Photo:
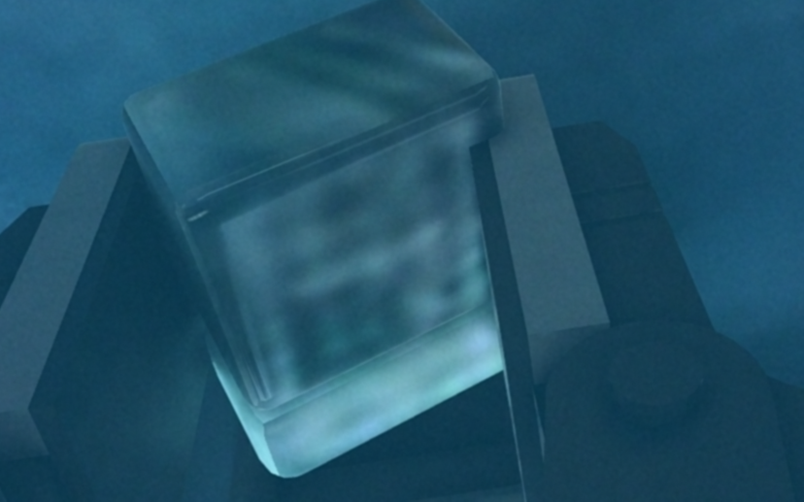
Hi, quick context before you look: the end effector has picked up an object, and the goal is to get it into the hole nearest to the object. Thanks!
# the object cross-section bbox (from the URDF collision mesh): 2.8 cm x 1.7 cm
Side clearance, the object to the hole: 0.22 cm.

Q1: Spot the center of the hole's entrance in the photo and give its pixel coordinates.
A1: [390, 431]

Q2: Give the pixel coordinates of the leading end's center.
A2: [376, 369]

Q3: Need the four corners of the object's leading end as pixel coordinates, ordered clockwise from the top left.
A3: [221, 375], [455, 263], [534, 362], [282, 495]

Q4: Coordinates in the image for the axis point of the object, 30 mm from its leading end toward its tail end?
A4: [320, 141]

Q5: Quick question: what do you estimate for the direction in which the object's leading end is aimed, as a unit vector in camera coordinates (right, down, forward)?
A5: [0.10, 0.72, 0.68]

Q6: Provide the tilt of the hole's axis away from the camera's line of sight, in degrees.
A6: 47 degrees

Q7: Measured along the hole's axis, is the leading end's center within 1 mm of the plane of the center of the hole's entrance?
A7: No

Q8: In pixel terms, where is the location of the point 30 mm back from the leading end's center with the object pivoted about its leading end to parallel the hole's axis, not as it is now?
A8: [317, 101]

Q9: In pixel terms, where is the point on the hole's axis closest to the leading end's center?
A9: [366, 322]

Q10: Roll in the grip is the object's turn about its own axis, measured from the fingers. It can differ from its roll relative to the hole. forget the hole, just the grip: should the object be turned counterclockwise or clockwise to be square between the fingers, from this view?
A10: clockwise

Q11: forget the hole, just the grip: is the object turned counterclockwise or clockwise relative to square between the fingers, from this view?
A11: counterclockwise

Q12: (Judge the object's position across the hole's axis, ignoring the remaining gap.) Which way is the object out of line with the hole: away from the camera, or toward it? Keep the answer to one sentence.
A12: It is out of line toward the camera.

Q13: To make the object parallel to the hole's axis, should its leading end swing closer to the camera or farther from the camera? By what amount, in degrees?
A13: Closer, 12 degrees

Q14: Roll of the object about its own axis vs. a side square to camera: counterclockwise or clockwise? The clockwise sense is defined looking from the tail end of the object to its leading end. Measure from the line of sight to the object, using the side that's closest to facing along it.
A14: Counterclockwise

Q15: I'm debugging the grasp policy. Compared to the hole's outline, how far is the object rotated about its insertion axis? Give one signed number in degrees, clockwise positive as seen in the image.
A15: -23°

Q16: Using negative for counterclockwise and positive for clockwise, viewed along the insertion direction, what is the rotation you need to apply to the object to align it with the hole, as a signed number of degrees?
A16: +23°
